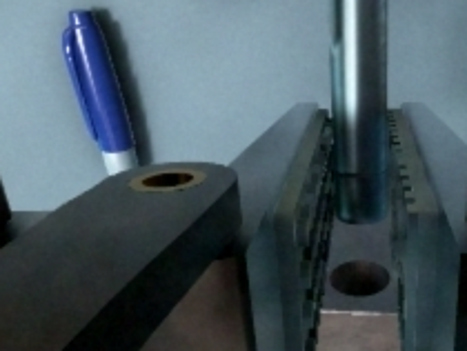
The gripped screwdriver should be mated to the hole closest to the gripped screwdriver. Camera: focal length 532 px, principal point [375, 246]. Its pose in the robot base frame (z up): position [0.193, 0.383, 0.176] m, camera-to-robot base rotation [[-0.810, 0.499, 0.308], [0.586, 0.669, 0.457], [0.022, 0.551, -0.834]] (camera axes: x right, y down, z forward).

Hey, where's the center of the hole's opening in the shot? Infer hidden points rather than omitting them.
[359, 277]
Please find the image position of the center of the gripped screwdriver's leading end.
[361, 215]
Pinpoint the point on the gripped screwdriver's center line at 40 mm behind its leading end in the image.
[357, 8]
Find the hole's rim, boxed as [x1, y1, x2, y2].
[329, 260, 390, 296]
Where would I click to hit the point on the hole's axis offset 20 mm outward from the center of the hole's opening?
[359, 200]
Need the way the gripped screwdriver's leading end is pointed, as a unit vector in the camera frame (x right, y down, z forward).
[0.00, 0.91, 0.41]
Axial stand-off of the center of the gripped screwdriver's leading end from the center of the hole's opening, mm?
16.3 mm
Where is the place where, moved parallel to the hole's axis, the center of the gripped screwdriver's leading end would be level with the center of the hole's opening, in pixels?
[361, 277]
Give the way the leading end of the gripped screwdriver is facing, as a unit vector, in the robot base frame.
[0.58, 0.80, 0.16]
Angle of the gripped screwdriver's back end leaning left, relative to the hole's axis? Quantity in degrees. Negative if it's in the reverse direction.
0
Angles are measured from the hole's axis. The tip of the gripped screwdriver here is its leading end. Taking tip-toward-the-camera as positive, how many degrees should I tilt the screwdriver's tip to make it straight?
-9 degrees
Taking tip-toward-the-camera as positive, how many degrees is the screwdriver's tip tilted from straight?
9 degrees
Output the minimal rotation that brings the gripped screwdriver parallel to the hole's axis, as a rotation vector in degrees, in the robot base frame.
[-7, 5, 0]
